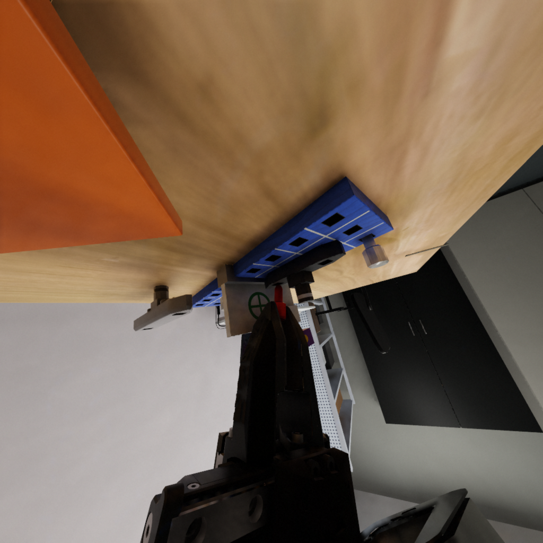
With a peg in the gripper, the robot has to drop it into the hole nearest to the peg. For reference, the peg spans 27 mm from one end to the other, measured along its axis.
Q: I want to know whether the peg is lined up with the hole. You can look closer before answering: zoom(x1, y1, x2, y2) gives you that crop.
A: zoom(240, 240, 340, 340)
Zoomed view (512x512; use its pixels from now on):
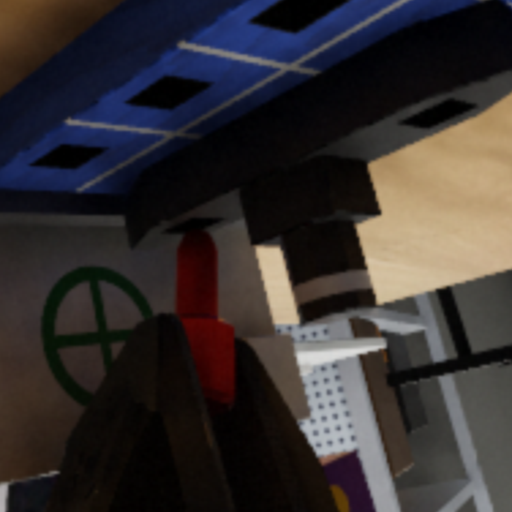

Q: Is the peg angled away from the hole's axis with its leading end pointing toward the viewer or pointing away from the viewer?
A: away

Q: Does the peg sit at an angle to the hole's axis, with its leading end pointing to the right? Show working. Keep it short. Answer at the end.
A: Leading end at (197, 234)
20 mm back along its center line: (195, 358)
If it were straight, that would be at (226, 363)
The difference has a component of 28.0 px to the left
At about 6.87 px/mm, that's 28.0 / 6.87 = 4.1 mm
Its back end leans asin(4.1 / 20) = 12° that way, so its leading end points to the right
Answer: yes
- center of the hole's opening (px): (193, 225)
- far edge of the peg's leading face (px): (198, 242)
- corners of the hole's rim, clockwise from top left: (159, 232), (192, 217), (227, 218), (193, 233)
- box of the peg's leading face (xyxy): [180, 226, 214, 242]
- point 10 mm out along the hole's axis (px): (206, 288)
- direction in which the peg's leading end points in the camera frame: [0.03, -0.84, 0.54]
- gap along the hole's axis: 1.6 mm
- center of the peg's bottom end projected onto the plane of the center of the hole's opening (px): (195, 224)
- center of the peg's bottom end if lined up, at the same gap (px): (195, 235)
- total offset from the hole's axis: 0.6 mm
